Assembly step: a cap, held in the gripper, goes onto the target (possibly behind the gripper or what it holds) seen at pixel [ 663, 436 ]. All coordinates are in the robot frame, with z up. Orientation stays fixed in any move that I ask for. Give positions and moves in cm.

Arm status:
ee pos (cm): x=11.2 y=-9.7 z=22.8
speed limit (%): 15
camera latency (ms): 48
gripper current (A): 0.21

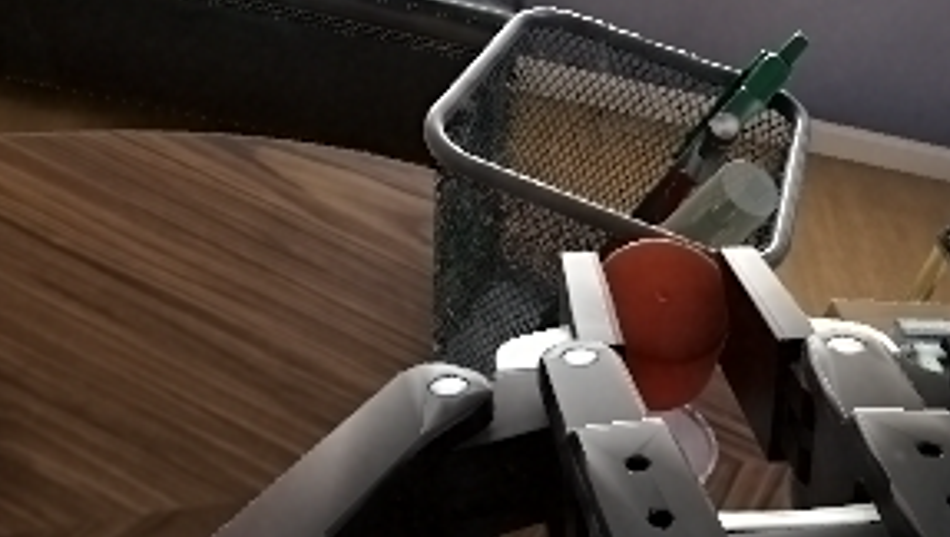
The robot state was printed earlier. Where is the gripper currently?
x=11.2 y=-9.7 z=22.8
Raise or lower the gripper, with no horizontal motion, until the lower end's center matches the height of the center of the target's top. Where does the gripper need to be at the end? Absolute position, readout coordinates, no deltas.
x=11.2 y=-9.7 z=20.9
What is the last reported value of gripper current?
0.21 A
